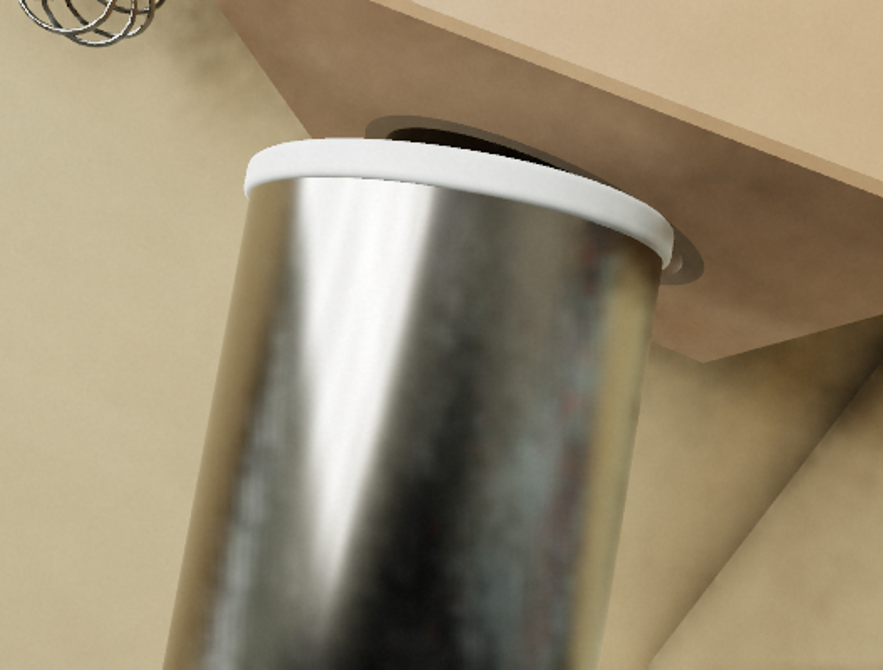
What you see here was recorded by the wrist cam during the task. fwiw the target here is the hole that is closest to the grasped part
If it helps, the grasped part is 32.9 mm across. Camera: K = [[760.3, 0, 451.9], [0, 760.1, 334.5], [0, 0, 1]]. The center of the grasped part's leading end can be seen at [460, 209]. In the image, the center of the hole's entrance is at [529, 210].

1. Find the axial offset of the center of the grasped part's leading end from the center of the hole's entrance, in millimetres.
7.8
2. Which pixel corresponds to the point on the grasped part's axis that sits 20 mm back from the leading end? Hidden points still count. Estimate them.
[418, 461]
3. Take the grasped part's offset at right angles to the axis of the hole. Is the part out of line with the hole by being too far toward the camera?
Yes
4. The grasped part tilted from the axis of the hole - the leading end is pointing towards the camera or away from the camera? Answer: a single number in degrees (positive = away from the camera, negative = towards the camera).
-0.3
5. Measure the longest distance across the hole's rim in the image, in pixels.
322
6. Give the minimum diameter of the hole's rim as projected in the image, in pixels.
84
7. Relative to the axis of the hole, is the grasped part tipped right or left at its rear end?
Right
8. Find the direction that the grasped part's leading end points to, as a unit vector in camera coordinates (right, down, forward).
[0.16, -0.98, 0.06]
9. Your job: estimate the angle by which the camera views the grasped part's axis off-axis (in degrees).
77.4
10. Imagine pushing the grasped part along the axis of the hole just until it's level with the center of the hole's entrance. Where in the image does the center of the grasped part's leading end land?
[500, 121]
